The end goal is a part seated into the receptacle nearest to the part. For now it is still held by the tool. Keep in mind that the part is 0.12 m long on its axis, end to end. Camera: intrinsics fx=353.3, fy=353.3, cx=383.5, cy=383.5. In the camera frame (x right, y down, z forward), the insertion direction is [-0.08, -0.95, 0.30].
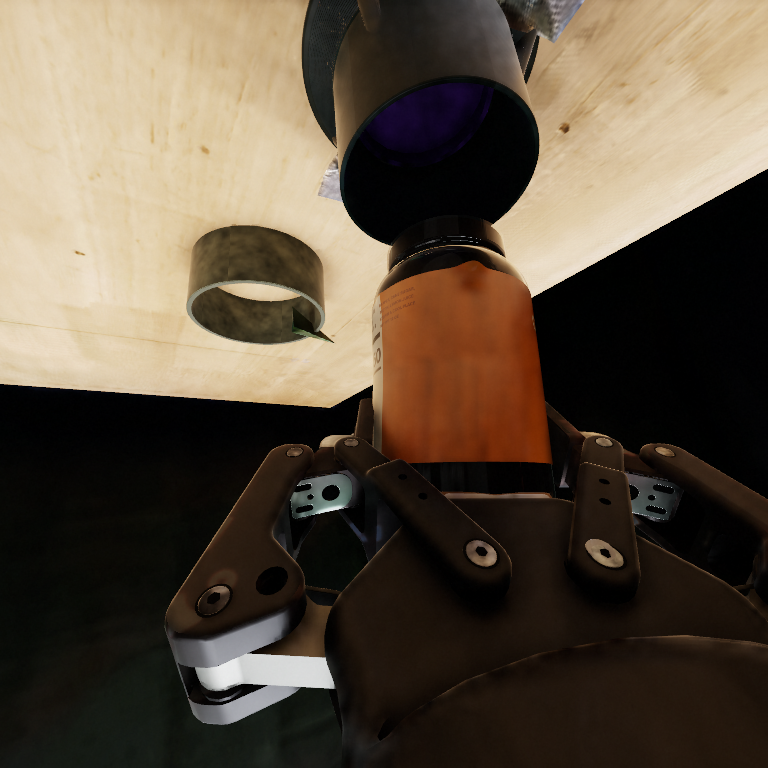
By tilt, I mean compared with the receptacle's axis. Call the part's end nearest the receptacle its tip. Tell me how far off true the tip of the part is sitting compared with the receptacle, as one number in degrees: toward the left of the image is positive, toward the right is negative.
-5°

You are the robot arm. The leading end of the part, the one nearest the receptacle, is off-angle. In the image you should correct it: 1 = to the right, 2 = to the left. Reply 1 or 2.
2

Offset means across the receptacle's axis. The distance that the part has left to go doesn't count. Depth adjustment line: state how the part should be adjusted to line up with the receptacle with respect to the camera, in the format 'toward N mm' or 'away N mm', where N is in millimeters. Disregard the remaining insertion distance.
toward 31.2 mm

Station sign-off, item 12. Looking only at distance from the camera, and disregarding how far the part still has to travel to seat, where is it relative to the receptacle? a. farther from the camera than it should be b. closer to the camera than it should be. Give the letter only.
a
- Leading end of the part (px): (444, 256)
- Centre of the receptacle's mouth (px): (436, 185)
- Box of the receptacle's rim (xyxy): [344, 83, 534, 247]
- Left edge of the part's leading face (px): (388, 266)
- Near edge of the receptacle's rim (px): (421, 89)
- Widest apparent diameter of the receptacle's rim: 200 px
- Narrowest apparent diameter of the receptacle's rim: 153 px
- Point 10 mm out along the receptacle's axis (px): (439, 205)
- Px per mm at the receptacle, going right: 2.5
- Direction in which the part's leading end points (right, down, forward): [0.00, -0.96, 0.27]
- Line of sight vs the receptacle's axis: 45°
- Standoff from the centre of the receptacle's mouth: 12.1 mm
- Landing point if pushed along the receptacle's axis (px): (441, 236)
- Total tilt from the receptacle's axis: 5°
